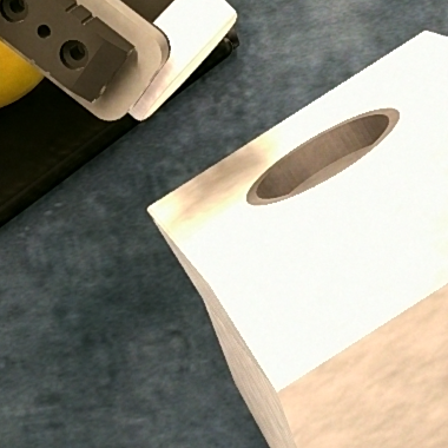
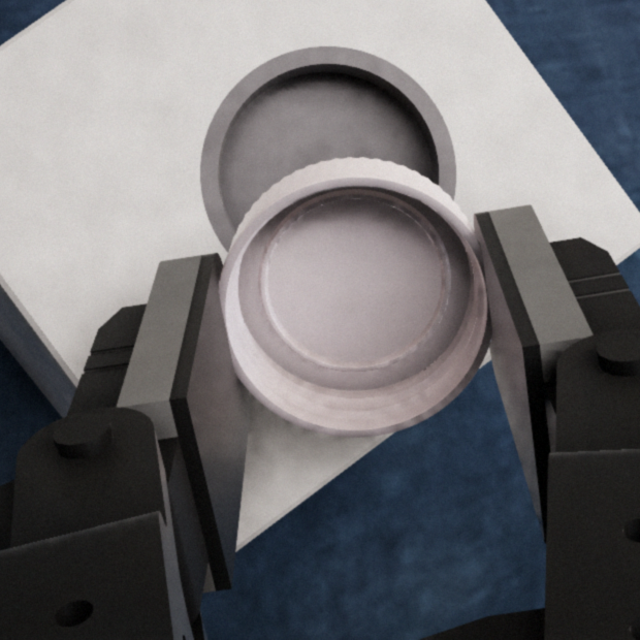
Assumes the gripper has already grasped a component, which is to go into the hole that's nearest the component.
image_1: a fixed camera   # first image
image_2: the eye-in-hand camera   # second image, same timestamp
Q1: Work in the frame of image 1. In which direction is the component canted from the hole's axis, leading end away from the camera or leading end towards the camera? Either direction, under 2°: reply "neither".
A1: towards
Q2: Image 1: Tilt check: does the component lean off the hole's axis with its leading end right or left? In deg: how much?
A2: right, 16°
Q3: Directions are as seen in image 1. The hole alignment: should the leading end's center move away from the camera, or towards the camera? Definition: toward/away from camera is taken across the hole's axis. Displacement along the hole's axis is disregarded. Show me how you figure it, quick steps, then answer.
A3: Leading end at (190, 69), hole at (322, 156)
Gap along the axis ≈ 30.2 mm
Pushed straight in, it lands at (260, 183)
Its miss has a component of 7.9 px away from the camera
Scale that way ≈ 1.15 px/mm
Offset = 7.9 / 1.15 = 6.9 mm
Final answer: towards
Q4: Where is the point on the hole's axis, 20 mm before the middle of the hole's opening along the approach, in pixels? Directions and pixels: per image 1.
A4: (275, 78)
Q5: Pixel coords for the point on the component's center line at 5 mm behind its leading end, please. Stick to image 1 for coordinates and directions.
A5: (173, 53)
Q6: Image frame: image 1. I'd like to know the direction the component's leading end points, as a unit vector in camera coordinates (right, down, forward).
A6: [0.73, 0.68, -0.06]
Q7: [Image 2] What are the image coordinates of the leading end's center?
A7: (354, 278)
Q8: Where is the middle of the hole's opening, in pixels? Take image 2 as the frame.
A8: (329, 173)
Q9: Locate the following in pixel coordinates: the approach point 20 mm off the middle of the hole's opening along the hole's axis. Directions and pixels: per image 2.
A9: (338, 158)
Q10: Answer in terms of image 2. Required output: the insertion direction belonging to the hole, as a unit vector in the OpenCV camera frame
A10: [-0.08, 0.04, 1.00]
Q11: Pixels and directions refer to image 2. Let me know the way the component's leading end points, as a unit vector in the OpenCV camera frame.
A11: [-0.03, -0.31, 0.95]
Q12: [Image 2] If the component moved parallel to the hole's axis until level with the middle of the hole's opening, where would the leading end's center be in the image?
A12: (338, 281)
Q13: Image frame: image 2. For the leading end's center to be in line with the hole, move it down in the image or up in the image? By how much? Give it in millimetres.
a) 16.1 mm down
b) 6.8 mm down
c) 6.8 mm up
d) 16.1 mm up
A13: d
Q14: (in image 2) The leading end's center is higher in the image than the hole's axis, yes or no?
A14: no
